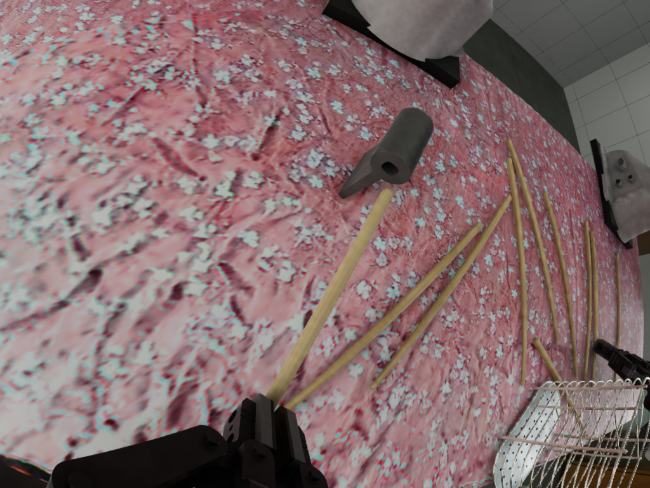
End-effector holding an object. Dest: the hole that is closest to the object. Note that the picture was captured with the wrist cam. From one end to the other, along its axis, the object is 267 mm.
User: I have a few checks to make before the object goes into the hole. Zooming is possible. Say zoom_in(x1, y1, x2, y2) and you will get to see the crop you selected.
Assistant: zoom_in(350, 150, 450, 250)
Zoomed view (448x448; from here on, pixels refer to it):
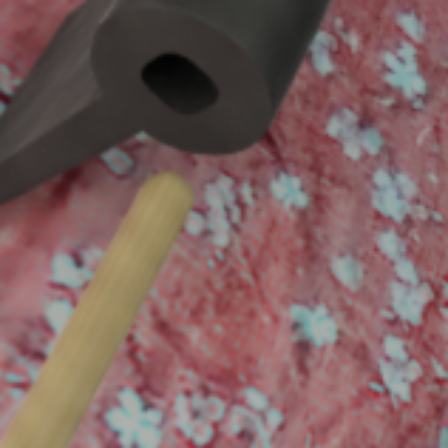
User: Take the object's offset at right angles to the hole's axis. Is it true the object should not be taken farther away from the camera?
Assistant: Yes
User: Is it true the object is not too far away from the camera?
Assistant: No
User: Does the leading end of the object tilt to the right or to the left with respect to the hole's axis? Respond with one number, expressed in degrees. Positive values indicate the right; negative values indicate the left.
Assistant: -0.3
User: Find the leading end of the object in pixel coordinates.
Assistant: (175, 181)
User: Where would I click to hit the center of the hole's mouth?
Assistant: (179, 84)
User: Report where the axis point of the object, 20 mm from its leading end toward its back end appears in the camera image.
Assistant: (117, 289)
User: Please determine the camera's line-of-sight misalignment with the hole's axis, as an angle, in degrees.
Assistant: 49.6
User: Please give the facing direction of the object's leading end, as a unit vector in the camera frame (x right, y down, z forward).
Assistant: [0.47, -0.78, 0.41]
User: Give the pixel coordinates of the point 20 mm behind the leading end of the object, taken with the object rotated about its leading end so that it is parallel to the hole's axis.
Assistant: (116, 290)
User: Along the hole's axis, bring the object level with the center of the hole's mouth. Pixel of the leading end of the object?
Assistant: (197, 139)
